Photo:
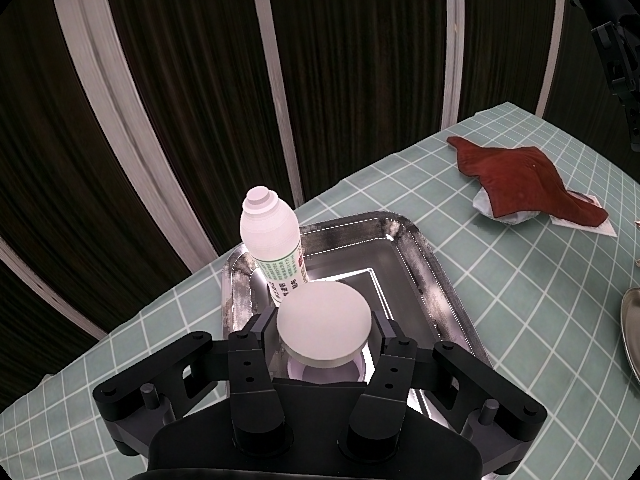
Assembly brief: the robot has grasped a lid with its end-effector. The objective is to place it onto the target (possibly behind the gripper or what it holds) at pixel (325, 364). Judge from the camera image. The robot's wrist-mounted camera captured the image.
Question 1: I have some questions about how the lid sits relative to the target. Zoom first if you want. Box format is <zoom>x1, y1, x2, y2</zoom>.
<zoom>140, 230, 390, 480</zoom>
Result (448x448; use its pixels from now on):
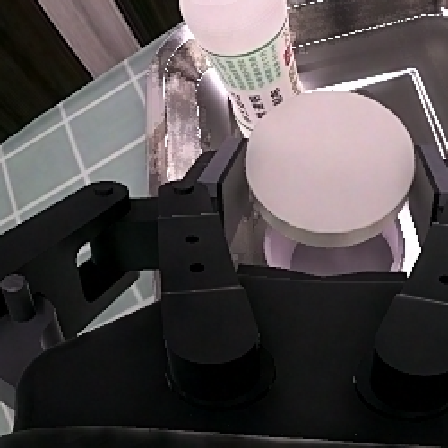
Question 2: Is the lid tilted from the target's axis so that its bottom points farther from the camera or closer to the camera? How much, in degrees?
Closer, 6 degrees
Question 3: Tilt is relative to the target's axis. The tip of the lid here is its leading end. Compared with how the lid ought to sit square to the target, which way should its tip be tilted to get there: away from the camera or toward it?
Away from the camera
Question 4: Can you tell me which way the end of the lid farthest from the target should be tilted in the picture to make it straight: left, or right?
Left
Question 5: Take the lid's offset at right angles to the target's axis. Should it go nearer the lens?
Yes
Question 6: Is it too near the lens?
No
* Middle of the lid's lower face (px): (329,173)
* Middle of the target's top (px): (333,240)
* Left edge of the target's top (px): (265,257)
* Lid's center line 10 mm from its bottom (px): (330,156)
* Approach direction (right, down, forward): [0.10, 0.65, 0.75]
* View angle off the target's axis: 15 degrees
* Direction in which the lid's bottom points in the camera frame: [0.00, 0.75, 0.66]
